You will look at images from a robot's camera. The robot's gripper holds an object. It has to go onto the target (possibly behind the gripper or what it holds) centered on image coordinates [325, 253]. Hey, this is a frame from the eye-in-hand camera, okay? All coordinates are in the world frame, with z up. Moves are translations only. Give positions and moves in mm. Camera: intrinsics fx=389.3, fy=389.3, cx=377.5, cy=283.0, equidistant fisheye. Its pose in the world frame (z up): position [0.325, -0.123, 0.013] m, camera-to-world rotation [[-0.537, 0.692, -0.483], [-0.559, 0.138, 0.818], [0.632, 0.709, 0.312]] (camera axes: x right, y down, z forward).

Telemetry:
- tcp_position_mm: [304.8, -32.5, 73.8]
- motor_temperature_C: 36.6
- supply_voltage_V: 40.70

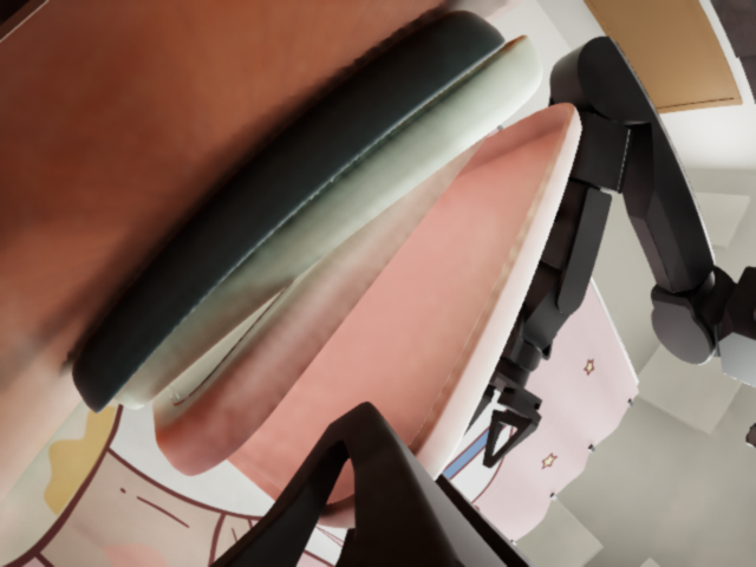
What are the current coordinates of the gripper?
[304.8, -32.5, 73.8]
